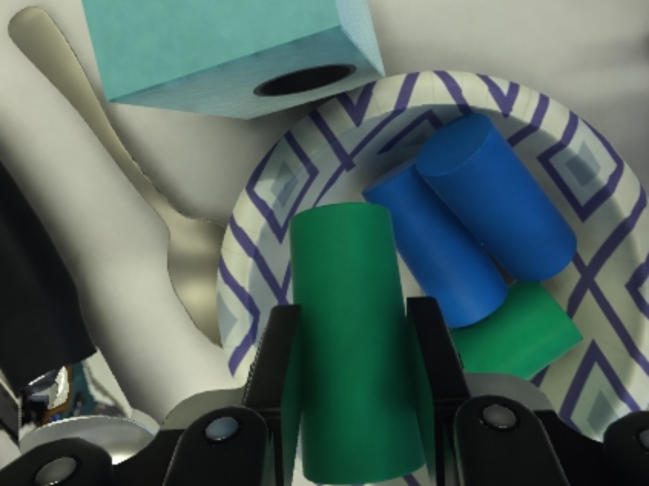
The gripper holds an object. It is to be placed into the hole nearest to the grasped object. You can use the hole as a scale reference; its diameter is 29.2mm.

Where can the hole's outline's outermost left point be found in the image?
[259, 92]
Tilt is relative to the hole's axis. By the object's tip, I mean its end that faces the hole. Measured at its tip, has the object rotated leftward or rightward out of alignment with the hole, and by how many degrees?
Rightward, 7.9°
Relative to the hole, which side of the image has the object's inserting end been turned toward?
Right
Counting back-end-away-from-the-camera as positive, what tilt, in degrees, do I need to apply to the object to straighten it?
21.8 degrees
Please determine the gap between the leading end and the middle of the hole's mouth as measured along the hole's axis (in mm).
42
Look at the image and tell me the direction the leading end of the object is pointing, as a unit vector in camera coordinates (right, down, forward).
[-0.11, -0.92, 0.38]
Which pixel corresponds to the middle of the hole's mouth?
[305, 81]
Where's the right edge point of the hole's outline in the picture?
[350, 70]
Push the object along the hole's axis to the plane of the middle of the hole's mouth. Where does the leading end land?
[302, 69]
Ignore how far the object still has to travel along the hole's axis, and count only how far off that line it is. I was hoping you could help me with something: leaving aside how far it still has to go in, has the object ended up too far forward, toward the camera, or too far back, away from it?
forward
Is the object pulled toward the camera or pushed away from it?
pulled
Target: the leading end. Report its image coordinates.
[339, 217]
